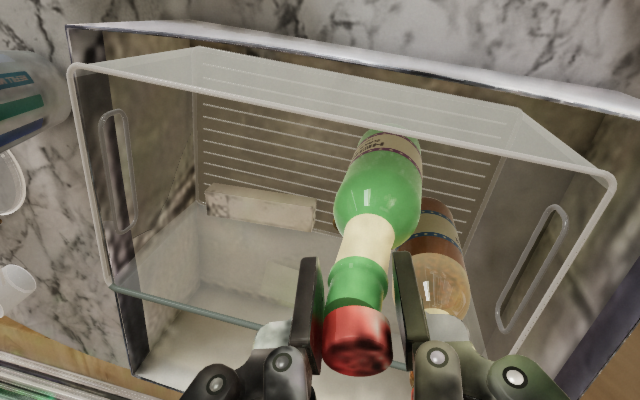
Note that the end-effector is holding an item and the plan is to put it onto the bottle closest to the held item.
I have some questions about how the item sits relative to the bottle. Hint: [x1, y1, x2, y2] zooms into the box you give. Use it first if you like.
[290, 250, 410, 370]
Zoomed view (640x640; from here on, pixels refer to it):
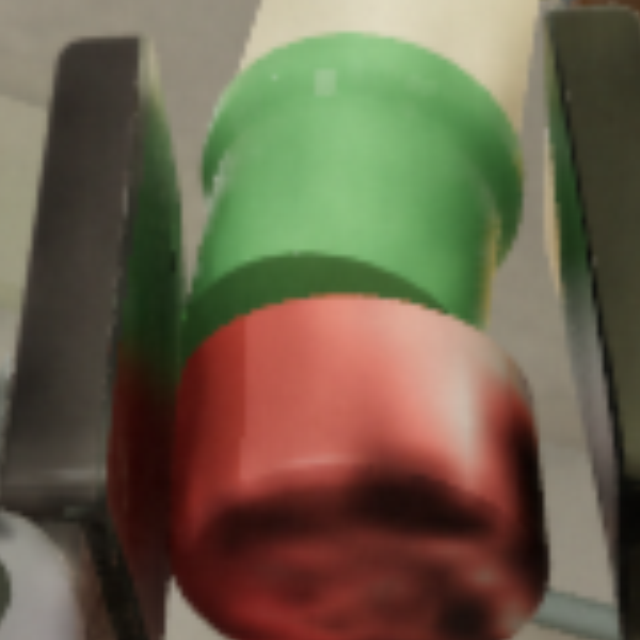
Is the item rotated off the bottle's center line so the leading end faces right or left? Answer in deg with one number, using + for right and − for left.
-7
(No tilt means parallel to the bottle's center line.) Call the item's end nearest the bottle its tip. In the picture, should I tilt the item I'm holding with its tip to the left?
No
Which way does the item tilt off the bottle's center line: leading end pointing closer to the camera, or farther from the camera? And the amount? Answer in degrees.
closer, 9°
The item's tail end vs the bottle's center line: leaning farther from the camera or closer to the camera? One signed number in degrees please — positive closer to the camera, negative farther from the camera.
-9
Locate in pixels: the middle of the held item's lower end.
(354, 406)
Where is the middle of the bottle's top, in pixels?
(327, 369)
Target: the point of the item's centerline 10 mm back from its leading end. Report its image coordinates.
(353, 541)
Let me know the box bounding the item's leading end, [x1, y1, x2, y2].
[177, 294, 534, 507]
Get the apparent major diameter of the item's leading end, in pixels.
357 px
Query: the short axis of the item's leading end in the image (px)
212 px
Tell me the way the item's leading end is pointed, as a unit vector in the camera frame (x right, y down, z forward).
[0.09, -0.60, 0.80]
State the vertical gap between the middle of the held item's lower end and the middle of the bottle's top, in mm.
3 mm
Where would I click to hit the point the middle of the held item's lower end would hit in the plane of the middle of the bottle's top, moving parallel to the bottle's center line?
(358, 378)
